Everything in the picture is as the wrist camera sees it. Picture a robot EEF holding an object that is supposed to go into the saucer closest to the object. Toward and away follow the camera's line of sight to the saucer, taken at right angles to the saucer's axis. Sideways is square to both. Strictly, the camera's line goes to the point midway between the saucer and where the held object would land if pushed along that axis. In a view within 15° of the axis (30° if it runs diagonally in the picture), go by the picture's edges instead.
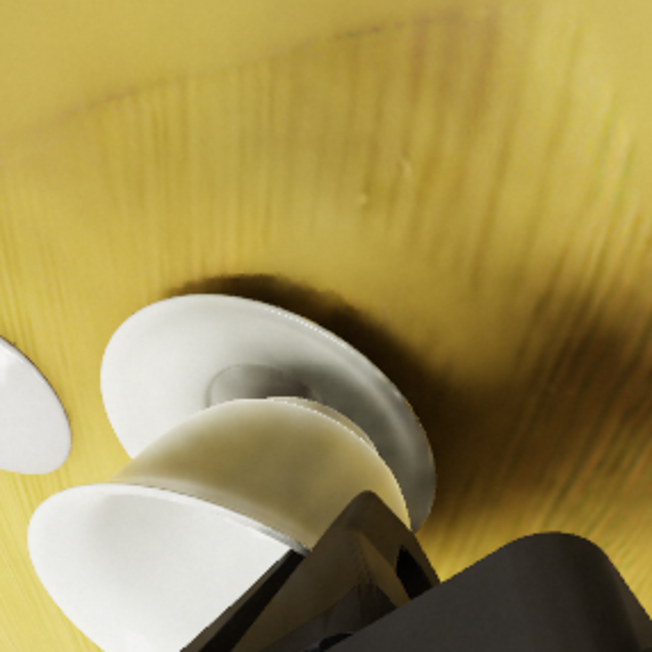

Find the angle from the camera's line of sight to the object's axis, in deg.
51.1°
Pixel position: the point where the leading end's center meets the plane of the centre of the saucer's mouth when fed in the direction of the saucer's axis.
[317, 437]
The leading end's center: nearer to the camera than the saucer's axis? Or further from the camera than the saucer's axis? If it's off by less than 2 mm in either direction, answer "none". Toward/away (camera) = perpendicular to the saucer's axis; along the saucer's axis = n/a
Nearer
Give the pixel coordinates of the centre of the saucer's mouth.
[257, 447]
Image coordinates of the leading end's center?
[308, 454]
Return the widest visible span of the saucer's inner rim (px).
336 px
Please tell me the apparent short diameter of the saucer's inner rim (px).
208 px
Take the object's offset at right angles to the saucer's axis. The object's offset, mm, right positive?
11.7 mm
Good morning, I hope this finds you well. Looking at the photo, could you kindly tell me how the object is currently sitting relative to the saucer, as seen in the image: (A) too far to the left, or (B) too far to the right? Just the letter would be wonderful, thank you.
B
